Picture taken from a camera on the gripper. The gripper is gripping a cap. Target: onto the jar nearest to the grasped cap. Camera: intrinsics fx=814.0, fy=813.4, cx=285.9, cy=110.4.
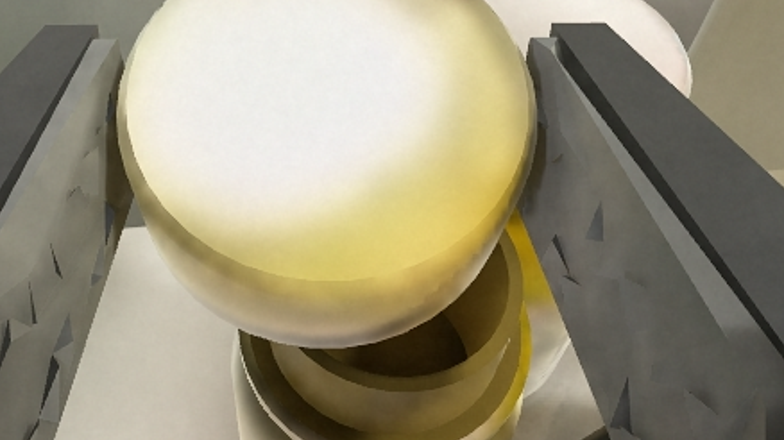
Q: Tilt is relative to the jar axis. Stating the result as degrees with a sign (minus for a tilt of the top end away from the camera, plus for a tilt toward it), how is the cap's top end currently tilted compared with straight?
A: +12°
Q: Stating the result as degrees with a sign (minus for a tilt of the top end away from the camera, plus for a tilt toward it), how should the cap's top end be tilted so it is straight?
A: -12°
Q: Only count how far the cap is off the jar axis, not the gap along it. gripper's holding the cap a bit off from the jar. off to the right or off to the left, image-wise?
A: to the left
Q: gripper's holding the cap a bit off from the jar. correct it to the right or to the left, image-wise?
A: to the right
